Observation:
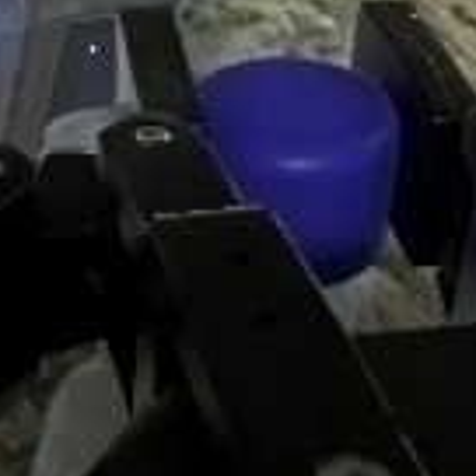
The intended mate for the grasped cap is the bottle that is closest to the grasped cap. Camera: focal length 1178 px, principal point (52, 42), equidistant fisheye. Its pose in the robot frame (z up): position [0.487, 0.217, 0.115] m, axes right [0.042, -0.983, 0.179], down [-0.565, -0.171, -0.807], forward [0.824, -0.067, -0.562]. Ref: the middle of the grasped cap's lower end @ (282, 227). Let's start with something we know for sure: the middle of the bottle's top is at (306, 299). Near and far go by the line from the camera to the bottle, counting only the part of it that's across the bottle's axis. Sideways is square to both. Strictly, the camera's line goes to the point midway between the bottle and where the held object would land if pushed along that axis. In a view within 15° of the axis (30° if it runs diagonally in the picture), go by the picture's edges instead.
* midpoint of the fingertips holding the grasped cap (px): (260, 71)
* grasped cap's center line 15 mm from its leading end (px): (288, 134)
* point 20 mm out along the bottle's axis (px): (350, 204)
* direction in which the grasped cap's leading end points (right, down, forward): [0.04, 0.90, 0.44]
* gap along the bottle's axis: 18 mm
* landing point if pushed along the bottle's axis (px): (245, 312)
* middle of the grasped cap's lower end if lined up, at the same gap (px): (345, 215)
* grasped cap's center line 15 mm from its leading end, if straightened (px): (316, 145)
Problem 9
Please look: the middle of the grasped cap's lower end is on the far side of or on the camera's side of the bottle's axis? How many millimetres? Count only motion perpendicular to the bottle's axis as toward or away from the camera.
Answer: 8 mm to the camera's side
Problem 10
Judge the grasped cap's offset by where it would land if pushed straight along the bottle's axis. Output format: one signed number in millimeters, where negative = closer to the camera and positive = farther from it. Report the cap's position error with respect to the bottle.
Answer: -8
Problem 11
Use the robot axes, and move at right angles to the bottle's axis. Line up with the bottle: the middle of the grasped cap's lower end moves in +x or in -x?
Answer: +x
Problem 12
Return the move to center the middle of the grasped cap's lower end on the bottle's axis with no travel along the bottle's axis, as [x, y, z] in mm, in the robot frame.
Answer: [4.5, -10.1, 0.0]
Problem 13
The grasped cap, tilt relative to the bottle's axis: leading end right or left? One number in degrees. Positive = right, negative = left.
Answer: 15
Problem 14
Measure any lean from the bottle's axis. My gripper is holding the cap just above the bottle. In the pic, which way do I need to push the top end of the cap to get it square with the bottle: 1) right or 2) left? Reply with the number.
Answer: 1
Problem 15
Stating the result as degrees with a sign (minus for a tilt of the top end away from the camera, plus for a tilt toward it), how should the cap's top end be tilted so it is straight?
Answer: +2°
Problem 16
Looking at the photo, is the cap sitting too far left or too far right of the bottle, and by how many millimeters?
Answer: Too far left, 8 mm
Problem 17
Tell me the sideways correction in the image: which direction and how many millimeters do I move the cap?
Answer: Right, 8 mm
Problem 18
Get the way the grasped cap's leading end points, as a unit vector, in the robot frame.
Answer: [-0.14, -0.22, -0.96]
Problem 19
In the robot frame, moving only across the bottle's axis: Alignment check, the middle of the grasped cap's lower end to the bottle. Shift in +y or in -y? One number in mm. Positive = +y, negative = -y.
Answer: -10
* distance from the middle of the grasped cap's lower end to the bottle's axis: 11 mm
